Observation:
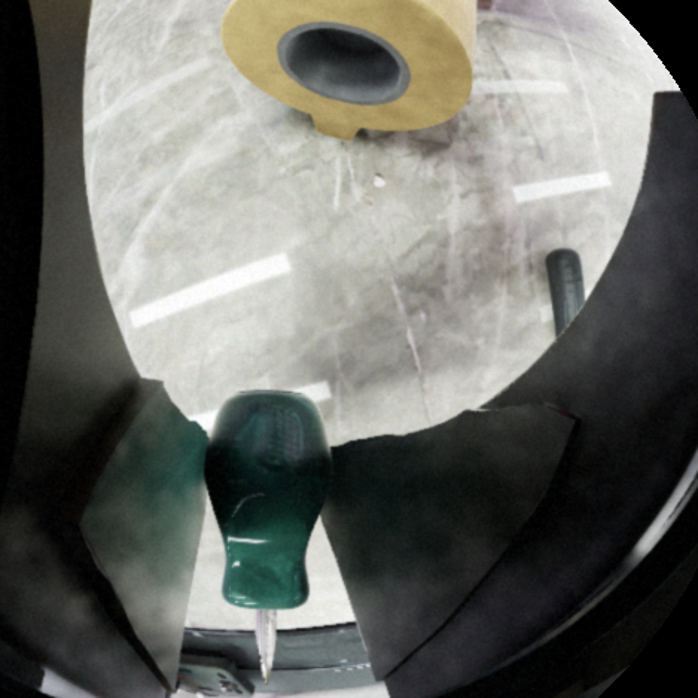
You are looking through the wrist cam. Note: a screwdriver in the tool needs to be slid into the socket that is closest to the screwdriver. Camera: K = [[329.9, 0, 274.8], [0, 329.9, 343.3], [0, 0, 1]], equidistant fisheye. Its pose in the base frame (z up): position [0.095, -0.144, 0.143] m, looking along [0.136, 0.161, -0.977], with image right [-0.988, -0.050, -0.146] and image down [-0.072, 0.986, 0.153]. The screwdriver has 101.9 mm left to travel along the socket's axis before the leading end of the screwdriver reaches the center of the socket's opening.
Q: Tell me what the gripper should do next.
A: Swing the screwdriver's rear end 14.5° left and 28.6° away from the camera, pivoting on its leading end. Move the screwdriver 6.8 mm left. Then guide it straight in.
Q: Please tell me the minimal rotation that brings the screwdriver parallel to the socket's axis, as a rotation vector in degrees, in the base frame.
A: [-25, 6, -18]
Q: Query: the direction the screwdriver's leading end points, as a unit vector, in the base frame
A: [0.09, -0.90, -0.43]
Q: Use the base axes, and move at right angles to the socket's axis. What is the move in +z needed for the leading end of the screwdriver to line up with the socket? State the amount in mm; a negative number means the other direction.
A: +0.4
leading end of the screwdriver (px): (270, 392)
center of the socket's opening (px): (342, 68)
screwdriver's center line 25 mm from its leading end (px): (268, 480)
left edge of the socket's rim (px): (284, 54)
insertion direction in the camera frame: [0.28, -0.94, -0.19]
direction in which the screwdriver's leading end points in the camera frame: [0.02, -0.96, 0.29]
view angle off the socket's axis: 51.7°
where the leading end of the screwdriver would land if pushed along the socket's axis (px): (364, 74)
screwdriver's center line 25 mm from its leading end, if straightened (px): (248, 464)
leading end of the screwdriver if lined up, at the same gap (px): (247, 385)
